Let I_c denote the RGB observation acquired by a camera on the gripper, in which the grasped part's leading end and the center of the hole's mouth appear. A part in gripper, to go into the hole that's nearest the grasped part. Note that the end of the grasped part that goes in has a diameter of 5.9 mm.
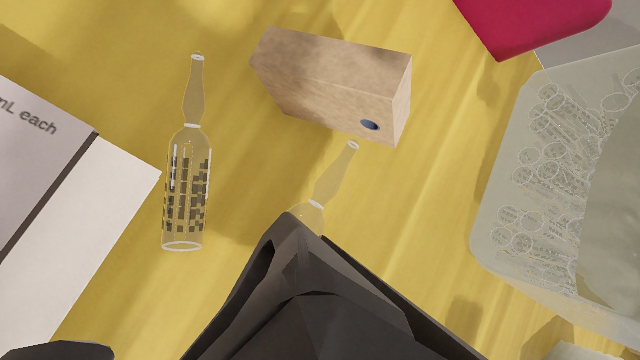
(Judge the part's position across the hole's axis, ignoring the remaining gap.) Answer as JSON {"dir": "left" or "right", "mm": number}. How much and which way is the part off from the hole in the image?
{"dir": "left", "mm": 2.7}
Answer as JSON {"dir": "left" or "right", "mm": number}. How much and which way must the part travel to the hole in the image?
{"dir": "right", "mm": 2.7}
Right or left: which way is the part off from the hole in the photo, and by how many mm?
Left, 2.7 mm
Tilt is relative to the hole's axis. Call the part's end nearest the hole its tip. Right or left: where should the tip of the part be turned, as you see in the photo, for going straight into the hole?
left
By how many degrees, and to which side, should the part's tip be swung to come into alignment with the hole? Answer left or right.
7.5 degrees, left
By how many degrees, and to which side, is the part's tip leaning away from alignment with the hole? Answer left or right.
7.5 degrees, right
